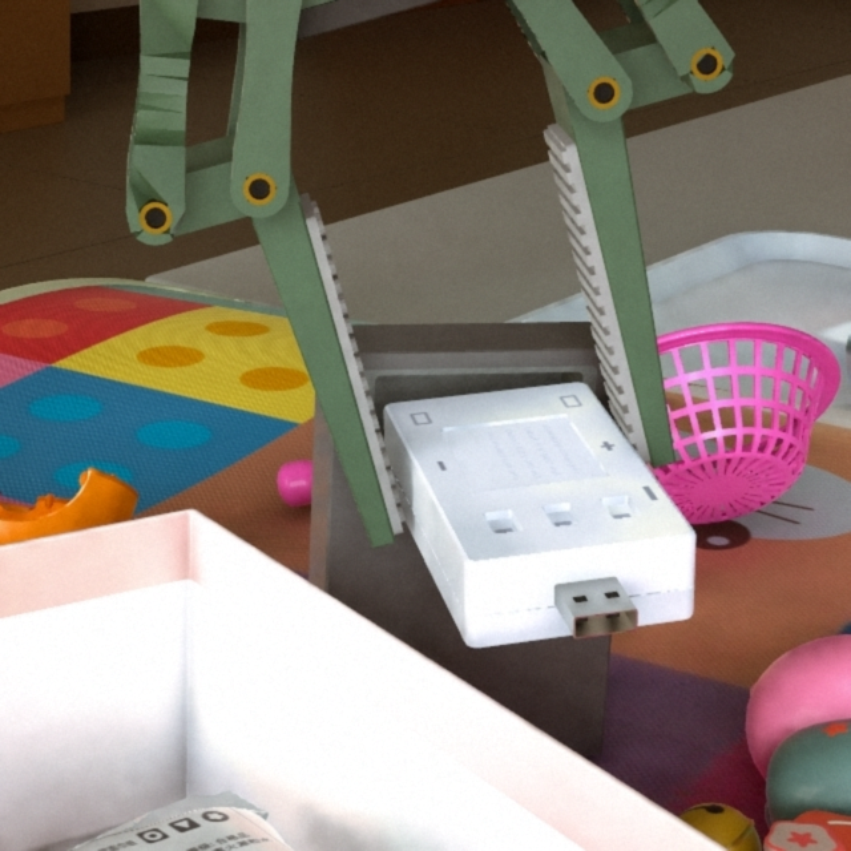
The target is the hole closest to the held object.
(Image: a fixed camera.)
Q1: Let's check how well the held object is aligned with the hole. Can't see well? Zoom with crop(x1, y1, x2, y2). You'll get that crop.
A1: crop(160, 290, 620, 750)
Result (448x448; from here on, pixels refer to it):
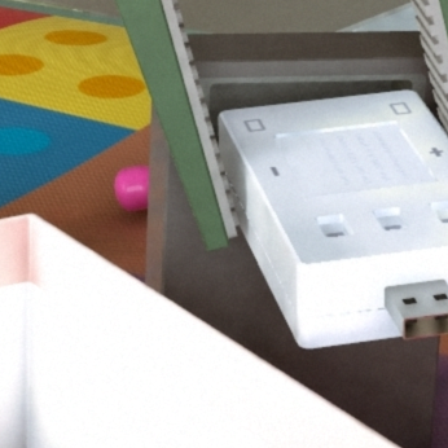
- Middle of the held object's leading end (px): x=316, y=136
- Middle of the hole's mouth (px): x=310, y=123
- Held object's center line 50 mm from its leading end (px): x=379, y=240
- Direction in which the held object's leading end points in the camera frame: [-0.23, -0.41, 0.88]
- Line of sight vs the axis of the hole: 23°
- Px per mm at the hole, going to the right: 4.4
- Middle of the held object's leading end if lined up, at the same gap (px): x=314, y=129
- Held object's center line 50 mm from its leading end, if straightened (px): x=376, y=218
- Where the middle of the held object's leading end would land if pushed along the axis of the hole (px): x=312, y=130
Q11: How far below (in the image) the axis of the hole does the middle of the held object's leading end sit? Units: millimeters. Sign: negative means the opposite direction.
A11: 1.6
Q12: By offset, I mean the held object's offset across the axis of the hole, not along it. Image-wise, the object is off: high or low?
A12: Low
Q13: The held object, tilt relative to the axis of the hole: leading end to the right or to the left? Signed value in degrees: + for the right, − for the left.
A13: -1
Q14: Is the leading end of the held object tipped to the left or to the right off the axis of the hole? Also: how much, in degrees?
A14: Left, 1°
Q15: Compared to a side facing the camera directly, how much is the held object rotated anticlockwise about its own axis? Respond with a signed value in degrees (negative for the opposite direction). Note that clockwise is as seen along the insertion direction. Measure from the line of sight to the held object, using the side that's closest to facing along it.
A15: -28
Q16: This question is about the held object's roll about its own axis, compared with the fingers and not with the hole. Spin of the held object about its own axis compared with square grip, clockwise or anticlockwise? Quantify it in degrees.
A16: Clockwise, 13°
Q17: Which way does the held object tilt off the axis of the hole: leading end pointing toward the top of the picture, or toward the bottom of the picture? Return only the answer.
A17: Up
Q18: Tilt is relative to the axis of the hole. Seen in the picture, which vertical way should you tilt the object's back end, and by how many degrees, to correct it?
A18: Up, 5°
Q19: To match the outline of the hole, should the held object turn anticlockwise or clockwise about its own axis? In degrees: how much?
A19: Clockwise, 5°
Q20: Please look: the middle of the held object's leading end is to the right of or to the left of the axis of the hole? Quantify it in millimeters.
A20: Right, 0.5 mm
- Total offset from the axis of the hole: 1.7 mm
